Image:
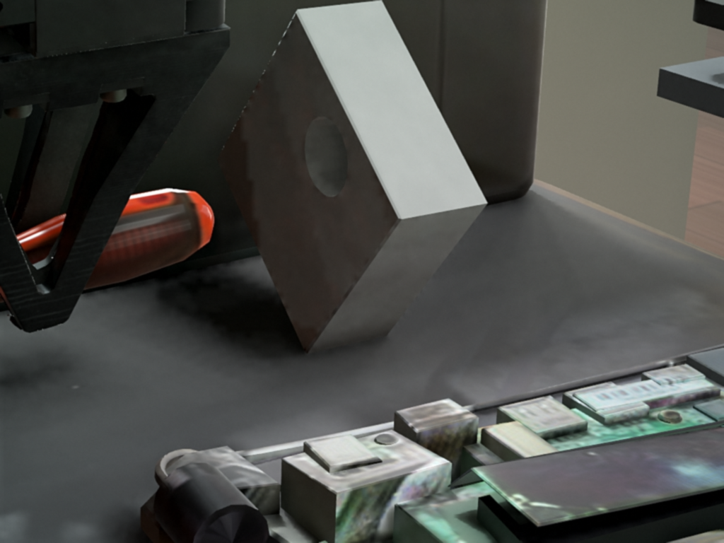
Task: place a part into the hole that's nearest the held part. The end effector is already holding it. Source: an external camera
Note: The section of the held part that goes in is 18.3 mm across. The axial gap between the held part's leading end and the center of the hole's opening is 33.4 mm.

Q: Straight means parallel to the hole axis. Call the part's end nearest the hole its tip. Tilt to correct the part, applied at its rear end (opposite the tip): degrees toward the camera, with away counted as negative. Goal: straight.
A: 3.2°

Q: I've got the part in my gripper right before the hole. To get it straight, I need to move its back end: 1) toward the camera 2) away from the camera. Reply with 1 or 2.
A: 1

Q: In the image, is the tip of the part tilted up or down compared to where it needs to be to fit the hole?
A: up

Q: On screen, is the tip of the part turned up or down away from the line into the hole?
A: up

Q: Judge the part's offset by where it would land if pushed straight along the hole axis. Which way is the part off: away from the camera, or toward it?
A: away

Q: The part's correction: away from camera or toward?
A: Toward the camera.
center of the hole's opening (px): [325, 156]
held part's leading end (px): [208, 214]
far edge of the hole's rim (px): [305, 160]
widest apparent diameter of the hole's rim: 81 px
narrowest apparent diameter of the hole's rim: 41 px
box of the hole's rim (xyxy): [305, 116, 347, 196]
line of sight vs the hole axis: 59.2 deg
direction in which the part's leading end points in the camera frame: [0.85, -0.25, 0.46]
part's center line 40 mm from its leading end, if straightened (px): [55, 241]
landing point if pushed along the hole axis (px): [325, 194]
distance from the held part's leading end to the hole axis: 9.8 mm
